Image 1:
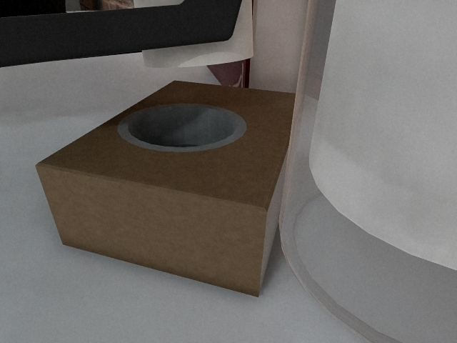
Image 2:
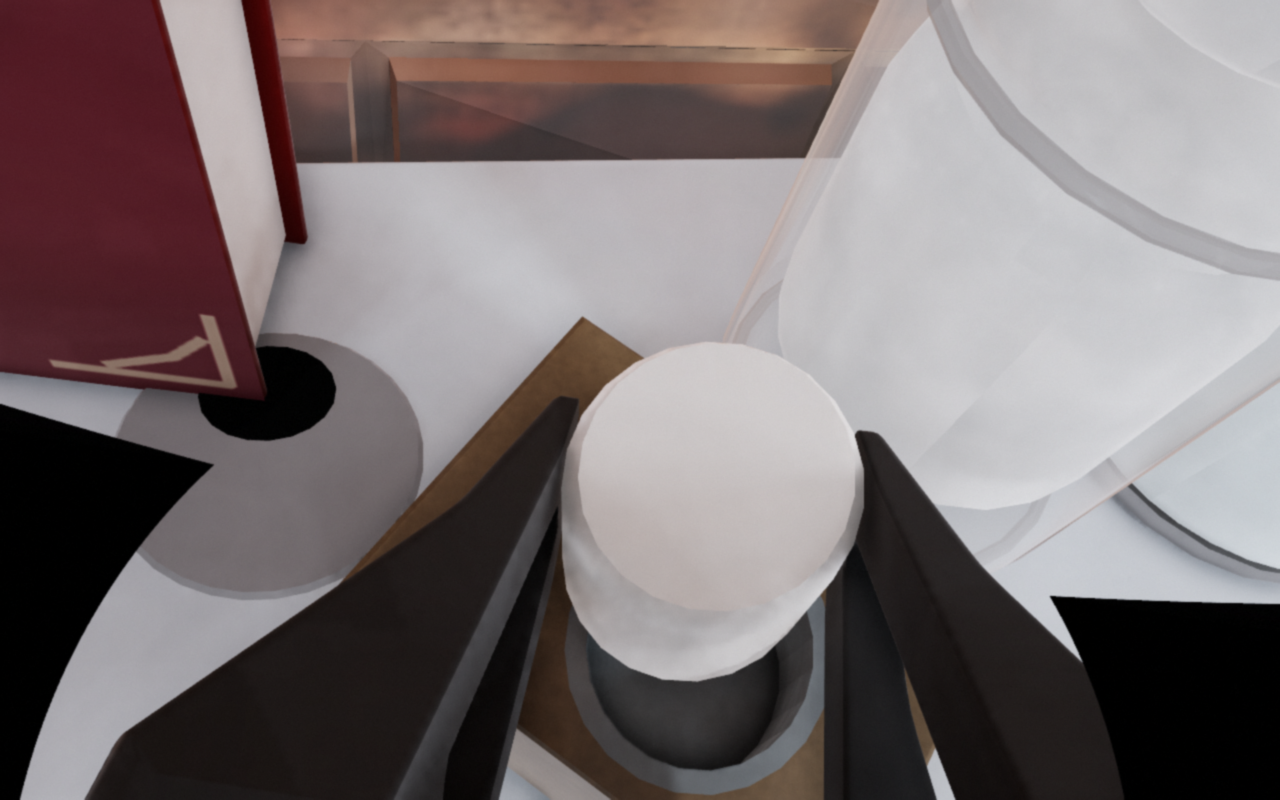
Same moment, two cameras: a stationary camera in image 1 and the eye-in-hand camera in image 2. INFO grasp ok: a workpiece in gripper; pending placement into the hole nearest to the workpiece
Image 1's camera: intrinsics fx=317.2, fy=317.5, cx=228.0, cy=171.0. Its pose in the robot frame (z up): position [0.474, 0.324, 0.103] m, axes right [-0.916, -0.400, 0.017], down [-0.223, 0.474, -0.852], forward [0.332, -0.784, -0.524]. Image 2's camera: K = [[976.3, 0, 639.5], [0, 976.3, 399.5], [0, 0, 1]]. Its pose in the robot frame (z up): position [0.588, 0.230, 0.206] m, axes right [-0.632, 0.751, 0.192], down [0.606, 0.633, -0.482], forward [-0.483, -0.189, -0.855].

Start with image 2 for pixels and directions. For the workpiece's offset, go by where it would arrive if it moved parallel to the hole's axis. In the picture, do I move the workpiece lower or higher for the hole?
Move it lower in the picture.

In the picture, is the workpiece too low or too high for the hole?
It's too high in the picture.

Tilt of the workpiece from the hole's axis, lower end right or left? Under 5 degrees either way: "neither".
right

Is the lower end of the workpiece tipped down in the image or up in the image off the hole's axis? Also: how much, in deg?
up, 3 degrees
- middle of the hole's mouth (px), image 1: (183, 123)
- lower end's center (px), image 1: (198, 59)
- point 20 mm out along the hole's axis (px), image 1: (179, 66)
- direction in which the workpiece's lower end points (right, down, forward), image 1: [0.08, 0.90, 0.43]
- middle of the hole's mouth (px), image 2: (702, 642)
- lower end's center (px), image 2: (690, 547)
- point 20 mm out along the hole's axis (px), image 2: (737, 604)
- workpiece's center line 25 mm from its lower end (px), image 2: (712, 484)
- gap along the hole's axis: 0.0203 m
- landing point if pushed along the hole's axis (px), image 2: (660, 592)
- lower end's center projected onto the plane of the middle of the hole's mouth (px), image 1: (200, 115)
